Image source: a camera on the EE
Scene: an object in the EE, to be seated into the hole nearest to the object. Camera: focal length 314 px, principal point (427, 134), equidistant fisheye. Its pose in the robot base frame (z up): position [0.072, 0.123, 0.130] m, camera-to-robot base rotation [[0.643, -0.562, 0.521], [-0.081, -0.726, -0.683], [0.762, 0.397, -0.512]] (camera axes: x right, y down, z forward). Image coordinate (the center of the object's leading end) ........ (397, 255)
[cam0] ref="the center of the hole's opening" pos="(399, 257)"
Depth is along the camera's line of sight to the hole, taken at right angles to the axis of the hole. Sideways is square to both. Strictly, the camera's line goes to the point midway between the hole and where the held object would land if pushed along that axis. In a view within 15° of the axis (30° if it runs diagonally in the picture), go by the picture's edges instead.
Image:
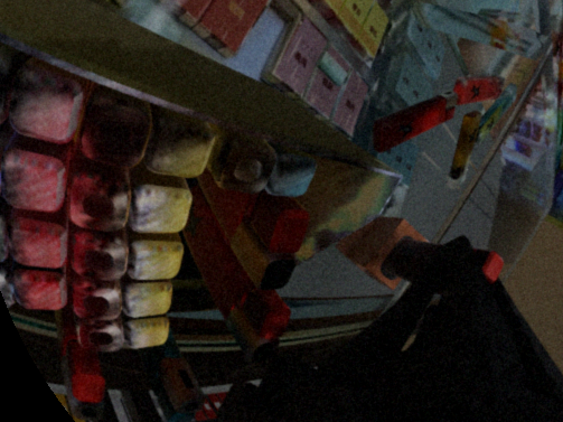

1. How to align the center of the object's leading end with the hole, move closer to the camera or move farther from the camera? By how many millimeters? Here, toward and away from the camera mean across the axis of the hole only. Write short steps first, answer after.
Leading end at (397, 255), hole at (399, 257)
Gap along the axis ≈ 10.5 mm
Pushed straight in, it lands at (390, 253)
Its miss has a component of 10.7 px closer to the camera
Scale that way ≈ 1.45 px/mm
Offset = 10.7 / 1.45 = 7.4 mm
Final answer: farther, 7.4 mm
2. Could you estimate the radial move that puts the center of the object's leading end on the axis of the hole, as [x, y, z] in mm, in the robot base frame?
[2.7, -5.1, 4.7]
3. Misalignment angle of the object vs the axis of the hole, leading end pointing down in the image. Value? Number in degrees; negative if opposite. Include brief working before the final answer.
Leading end at (397, 255)
50 mm back along its center line: (443, 269)
If it were straight, that would be at (444, 269)
The difference has a component of 0.7 px up in the image
At about 2.16 px/mm, that's 0.7 / 2.16 = 0.3 mm
Its back end leans asin(0.3 / 50) = 0° that way
Final answer: 0
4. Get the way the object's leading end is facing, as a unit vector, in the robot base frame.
[0.00, -0.68, -0.73]
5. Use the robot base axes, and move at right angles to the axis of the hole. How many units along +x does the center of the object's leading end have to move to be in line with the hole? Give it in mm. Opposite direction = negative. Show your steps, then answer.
Move down in the image ≈ 0.9 mm, along [-0.88, -0.34, 0.32]
Move farther from the camera ≈ 7.4 mm, along [0.47, -0.65, 0.60]
x: 0.9 × -0.88 + 7.4 × 0.47 = 2.7 mm
Final answer: 2.7
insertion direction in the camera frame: [-0.51, 0.20, 0.84]
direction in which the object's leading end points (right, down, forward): [-0.50, 0.21, 0.84]
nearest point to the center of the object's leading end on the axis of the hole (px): (407, 260)
